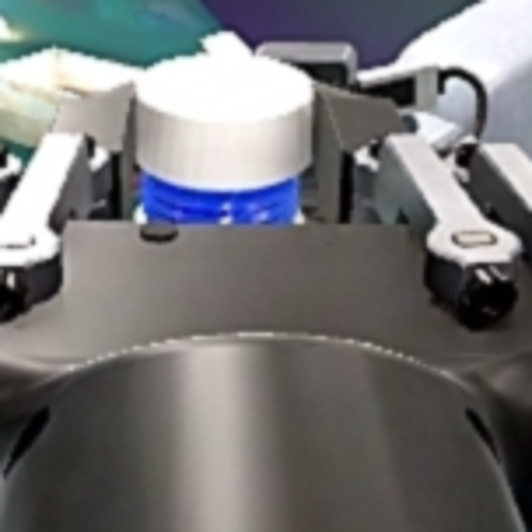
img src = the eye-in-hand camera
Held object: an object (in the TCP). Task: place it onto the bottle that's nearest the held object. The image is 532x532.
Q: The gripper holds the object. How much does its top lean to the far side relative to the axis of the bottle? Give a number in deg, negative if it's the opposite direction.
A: -1.7

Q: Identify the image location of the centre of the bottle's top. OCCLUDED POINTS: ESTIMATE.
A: (220, 162)

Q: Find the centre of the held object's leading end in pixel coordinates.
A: (222, 152)

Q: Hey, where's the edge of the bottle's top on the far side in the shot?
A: (221, 135)

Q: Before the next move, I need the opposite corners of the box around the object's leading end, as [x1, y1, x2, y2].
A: [131, 118, 313, 191]

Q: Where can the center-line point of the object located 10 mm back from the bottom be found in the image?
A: (223, 106)

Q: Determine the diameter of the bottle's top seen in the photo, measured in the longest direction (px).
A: 149

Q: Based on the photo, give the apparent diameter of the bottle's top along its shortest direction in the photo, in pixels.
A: 57

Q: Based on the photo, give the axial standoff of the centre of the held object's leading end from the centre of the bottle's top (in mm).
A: 2
